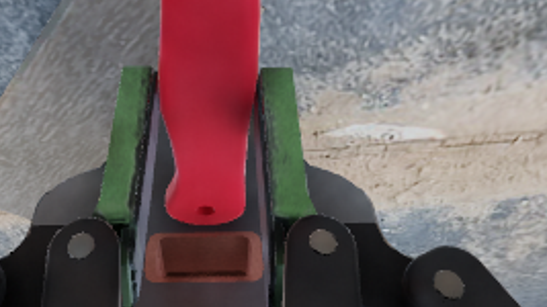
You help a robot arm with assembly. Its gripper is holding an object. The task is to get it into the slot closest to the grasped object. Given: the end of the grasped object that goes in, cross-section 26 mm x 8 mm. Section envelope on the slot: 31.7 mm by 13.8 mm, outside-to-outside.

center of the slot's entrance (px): [204, 256]
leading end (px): [205, 215]
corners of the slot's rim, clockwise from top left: [157, 237], [250, 235], [253, 276], [154, 277]
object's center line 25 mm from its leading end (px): [205, 184]
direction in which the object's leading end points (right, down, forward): [-0.01, 0.65, 0.76]
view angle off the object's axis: 22°
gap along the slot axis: 2.9 mm
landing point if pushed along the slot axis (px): [205, 220]

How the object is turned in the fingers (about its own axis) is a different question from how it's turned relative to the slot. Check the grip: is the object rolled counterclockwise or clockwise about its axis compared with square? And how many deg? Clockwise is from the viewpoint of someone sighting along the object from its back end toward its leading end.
0°

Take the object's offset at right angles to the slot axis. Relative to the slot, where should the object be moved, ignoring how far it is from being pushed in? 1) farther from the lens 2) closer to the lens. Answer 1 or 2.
2

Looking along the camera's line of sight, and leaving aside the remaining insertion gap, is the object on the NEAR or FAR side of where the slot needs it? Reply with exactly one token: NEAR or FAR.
FAR

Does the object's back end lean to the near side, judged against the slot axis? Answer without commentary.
yes
